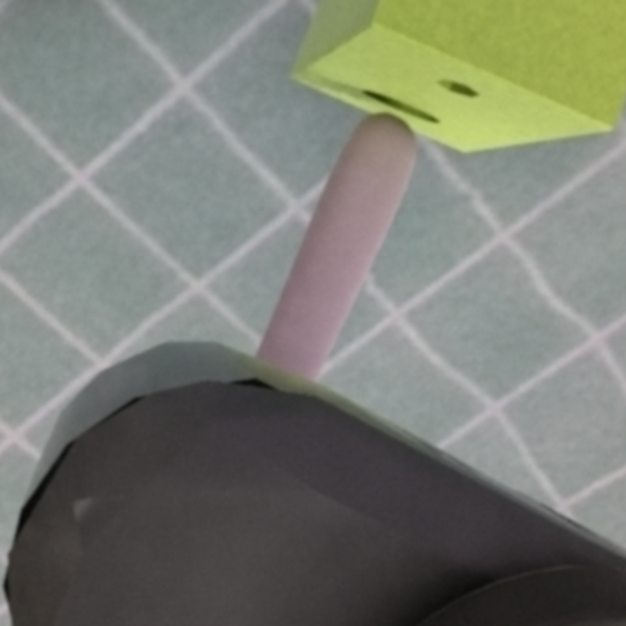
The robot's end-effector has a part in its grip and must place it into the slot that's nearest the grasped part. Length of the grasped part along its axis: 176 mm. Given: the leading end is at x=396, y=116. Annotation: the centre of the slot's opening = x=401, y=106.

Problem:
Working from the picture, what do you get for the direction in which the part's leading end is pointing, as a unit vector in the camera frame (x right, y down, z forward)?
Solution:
[0.43, -0.88, 0.21]
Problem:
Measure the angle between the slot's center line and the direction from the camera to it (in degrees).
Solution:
78 degrees
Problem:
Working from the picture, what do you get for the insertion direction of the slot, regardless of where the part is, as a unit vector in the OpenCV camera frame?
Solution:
[0.37, -0.93, -0.01]
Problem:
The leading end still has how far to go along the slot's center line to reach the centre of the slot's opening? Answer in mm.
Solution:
2.4 mm
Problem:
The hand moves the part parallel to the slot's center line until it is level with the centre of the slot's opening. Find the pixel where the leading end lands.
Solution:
x=400, y=106
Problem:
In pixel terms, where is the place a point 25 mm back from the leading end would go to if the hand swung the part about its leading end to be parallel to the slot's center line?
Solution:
x=354, y=223
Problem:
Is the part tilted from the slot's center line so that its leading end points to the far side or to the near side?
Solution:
Far side
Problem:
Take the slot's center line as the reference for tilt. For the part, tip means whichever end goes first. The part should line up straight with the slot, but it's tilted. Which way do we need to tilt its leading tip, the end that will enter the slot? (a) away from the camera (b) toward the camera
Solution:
b
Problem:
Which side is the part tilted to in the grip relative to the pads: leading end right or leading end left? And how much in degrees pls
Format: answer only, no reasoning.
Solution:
0 degrees
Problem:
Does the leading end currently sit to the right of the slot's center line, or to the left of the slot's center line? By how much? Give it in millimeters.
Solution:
Left, 0.1 mm
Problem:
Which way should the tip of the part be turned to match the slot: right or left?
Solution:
Left
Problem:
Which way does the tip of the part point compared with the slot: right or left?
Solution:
Right
